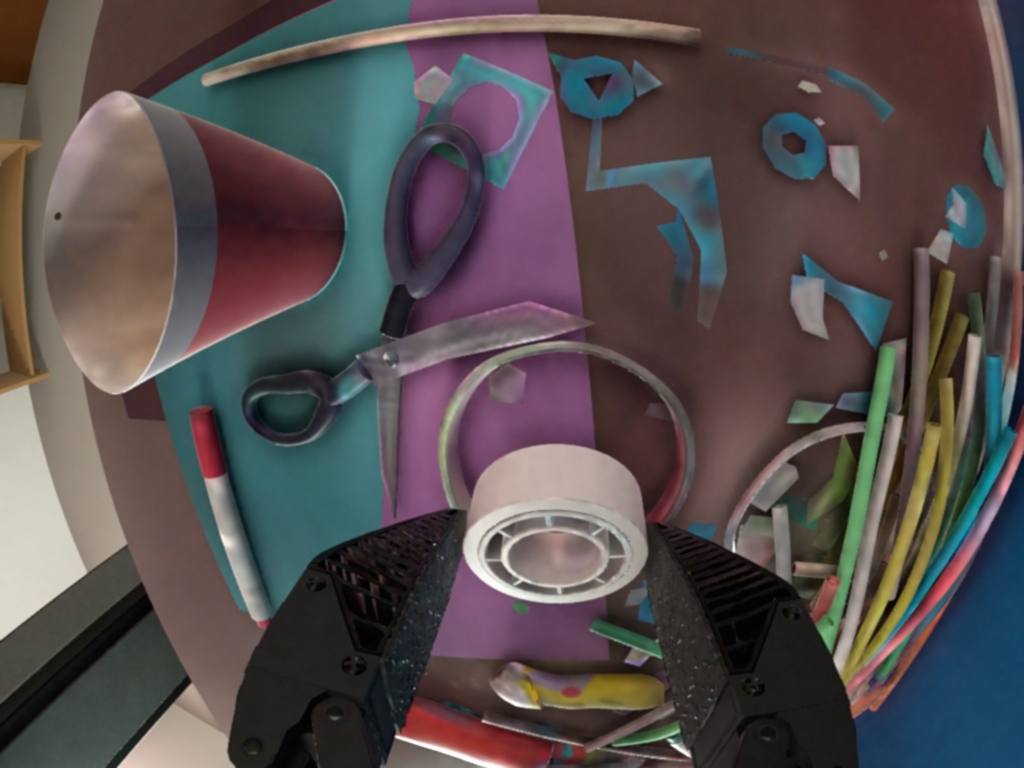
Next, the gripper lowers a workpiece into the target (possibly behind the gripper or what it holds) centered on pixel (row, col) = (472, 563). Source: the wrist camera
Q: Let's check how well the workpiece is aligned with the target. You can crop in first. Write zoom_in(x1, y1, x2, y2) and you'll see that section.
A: zoom_in(340, 240, 810, 710)
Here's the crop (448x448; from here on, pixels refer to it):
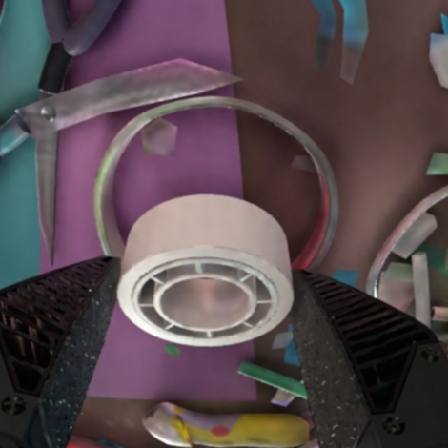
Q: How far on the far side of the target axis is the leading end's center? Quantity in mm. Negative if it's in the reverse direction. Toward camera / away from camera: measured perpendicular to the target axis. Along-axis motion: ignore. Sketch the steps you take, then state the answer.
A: Leading end at (207, 253), target at (213, 221)
Gap along the axis ≈ 12.3 mm
Pushed straight in, it lands at (210, 235)
Its miss has a component of 14.7 px further from the camera
Scale that way ≈ 2.54 px/mm
Offset = 14.7 / 2.54 = 5.8 mm
So: 5.8
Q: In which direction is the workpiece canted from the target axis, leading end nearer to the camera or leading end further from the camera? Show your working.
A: Leading end at (207, 253)
20 mm back along its center line: (205, 304)
If it were straight, that would be at (200, 288)
The difference has a component of 16.2 px further from the camera
At about 2.73 px/mm, that's 16.2 / 2.73 = 5.9 mm
Its rear end leans asin(5.9 / 20) = 17° that way, so its leading end points nearer to the camera
So: Nearer
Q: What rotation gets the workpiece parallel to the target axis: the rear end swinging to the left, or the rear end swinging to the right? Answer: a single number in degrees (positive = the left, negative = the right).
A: 6
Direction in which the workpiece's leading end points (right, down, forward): [0.10, -0.56, 0.82]
